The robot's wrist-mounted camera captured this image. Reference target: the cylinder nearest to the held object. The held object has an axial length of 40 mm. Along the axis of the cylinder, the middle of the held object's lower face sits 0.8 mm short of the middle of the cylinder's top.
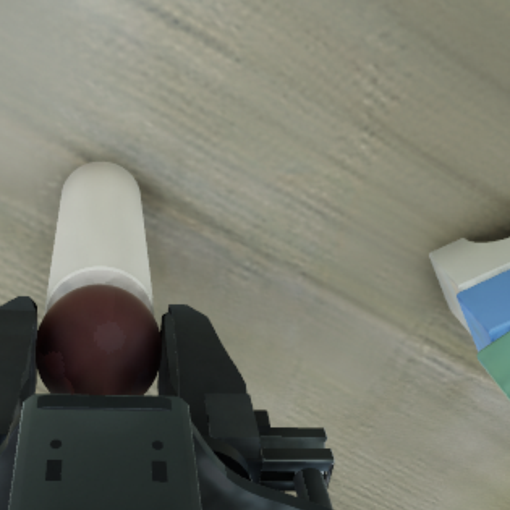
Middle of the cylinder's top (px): (99, 318)
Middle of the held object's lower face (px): (99, 330)
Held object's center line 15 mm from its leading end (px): (98, 360)
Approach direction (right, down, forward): [-0.07, -0.38, 0.92]
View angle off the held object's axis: 29°
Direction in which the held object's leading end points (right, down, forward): [-0.07, -0.37, 0.93]
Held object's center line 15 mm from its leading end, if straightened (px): (98, 361)
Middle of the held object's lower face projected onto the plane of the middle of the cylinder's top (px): (99, 329)
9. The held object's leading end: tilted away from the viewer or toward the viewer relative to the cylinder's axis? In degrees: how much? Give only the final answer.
1° away
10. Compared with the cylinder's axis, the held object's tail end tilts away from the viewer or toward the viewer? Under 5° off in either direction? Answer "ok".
ok
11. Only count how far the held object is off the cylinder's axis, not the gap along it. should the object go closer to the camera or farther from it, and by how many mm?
closer to the camera, 3.3 mm
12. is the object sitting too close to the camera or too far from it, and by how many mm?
too far from the camera, 3.3 mm
